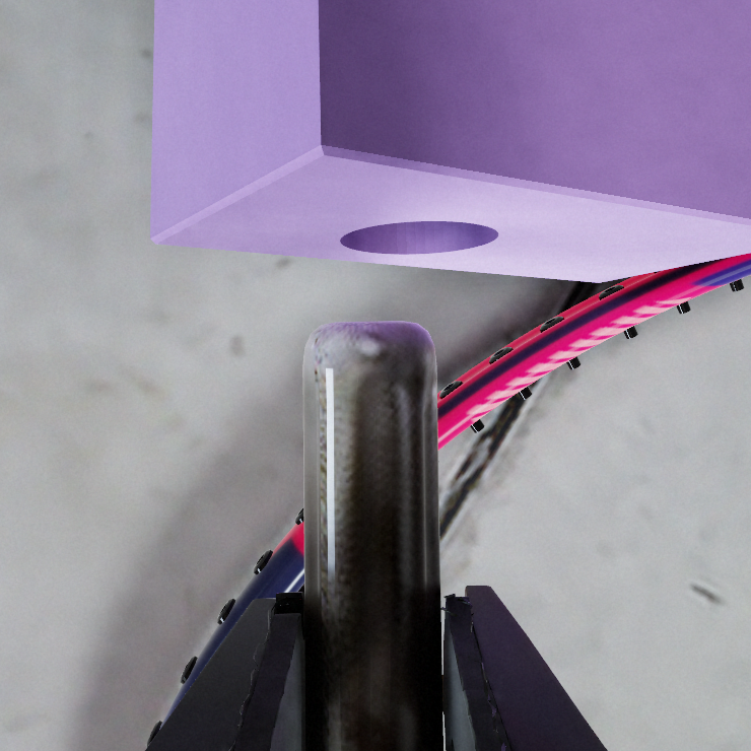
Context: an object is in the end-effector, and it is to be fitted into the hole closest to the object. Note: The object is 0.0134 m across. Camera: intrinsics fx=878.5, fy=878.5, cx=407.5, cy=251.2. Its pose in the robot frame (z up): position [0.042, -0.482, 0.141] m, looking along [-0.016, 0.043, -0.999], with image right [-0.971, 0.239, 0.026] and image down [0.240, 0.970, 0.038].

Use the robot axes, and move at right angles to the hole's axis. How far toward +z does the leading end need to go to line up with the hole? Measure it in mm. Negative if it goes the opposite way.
-5
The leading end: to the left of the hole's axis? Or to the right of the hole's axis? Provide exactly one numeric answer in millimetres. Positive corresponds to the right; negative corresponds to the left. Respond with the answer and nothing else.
-5
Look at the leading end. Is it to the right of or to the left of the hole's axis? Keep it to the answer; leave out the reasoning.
Left
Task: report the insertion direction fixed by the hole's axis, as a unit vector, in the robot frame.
[-0.20, -0.95, -0.23]
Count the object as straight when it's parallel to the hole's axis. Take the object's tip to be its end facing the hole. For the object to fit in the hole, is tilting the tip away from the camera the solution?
Yes
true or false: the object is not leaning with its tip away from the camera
true
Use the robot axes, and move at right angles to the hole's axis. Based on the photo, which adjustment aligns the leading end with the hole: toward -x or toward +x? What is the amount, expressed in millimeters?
5 mm -x
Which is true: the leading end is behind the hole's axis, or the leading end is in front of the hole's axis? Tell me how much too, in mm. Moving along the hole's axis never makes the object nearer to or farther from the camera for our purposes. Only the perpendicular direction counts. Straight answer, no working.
5 mm in front
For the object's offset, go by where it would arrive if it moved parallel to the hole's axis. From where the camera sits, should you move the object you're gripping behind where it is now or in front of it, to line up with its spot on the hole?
Behind
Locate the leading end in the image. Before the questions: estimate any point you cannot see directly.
(369, 321)
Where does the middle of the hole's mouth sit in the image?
(419, 239)
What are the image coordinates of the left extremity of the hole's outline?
(340, 241)
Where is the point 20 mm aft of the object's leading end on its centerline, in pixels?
(372, 524)
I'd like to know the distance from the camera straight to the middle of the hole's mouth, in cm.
9.5 cm
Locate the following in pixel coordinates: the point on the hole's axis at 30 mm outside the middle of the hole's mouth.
(431, 528)
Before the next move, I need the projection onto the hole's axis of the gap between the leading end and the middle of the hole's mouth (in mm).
9
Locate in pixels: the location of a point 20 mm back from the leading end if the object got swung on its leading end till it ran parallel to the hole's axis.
(375, 528)
